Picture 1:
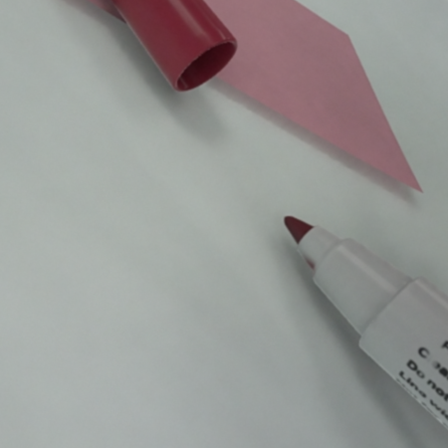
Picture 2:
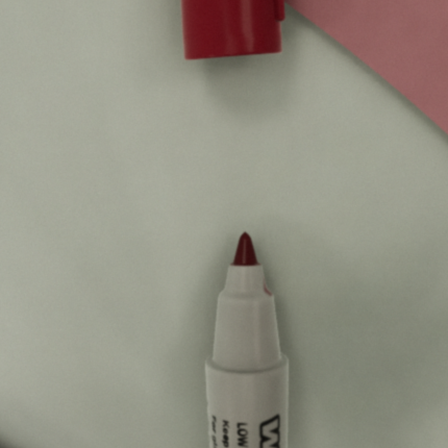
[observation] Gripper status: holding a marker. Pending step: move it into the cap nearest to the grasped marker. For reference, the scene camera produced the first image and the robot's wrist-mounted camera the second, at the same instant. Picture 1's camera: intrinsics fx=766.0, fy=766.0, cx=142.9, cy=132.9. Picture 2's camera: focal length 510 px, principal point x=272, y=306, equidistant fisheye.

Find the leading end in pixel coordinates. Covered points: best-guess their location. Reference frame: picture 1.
x=283, y=216

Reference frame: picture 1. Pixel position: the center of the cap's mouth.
x=206, y=66

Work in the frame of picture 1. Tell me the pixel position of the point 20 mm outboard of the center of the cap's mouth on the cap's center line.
x=267, y=145

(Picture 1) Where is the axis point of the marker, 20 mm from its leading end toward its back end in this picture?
x=367, y=290

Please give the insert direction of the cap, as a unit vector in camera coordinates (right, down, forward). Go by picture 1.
[-0.55, -0.77, 0.32]

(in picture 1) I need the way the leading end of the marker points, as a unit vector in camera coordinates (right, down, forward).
[-0.64, -0.59, 0.49]

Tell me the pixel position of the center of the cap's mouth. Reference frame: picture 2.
x=233, y=56

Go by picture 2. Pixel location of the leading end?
x=245, y=231

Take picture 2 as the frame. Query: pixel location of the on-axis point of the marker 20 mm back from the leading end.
x=246, y=334

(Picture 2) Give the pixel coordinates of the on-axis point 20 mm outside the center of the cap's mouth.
x=242, y=175

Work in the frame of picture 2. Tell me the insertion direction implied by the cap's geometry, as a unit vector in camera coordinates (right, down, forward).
[-0.05, -0.88, -0.47]

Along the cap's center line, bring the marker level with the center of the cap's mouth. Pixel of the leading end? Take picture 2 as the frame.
x=232, y=56

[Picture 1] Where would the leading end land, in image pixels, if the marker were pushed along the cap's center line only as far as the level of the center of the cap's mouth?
x=186, y=86

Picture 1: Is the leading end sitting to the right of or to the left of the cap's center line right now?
left

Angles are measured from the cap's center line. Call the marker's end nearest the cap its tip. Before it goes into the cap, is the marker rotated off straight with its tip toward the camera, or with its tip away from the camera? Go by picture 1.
It's rotated with its tip away from the camera.

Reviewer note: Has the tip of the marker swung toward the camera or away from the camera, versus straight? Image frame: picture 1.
The tip has swung 10° away from the camera.

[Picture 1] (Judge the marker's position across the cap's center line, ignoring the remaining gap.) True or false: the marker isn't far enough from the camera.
False

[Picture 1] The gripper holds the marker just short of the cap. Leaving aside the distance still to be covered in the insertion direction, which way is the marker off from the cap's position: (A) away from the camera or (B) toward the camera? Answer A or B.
A

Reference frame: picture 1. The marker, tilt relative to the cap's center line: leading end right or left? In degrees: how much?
left, 12°

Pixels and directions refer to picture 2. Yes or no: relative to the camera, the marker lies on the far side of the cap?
Yes

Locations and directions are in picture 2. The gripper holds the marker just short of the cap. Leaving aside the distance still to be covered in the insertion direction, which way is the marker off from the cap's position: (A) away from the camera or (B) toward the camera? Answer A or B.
A
